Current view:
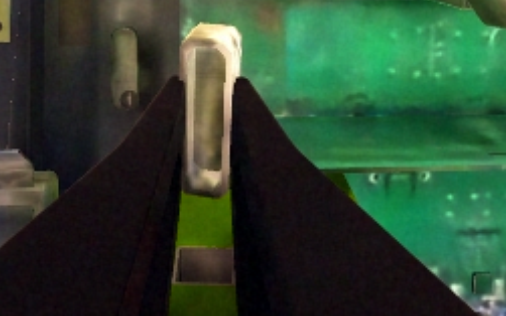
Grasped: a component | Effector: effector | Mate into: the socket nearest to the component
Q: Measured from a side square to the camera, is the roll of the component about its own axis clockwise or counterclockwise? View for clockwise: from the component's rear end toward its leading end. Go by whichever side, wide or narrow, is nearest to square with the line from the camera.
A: clockwise

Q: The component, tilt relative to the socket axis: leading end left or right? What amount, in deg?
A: left, 1°

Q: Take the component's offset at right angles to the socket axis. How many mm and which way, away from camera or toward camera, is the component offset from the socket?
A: 4.2 mm away from the camera.

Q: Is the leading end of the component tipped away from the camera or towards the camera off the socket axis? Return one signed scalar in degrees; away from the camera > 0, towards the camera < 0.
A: 9

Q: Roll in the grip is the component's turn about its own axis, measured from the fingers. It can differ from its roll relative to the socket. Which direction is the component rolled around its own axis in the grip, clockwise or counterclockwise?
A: clockwise

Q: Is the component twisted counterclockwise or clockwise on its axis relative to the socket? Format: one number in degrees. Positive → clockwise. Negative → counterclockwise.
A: 11

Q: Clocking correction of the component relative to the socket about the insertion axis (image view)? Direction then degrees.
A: CCW 11 deg
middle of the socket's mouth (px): [206, 264]
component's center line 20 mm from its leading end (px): [210, 99]
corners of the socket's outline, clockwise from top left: [179, 247], [234, 248], [235, 283], [175, 282]
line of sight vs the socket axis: 56°
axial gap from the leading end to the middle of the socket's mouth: 16.3 mm
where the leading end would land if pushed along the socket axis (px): [206, 252]
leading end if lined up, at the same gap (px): [207, 191]
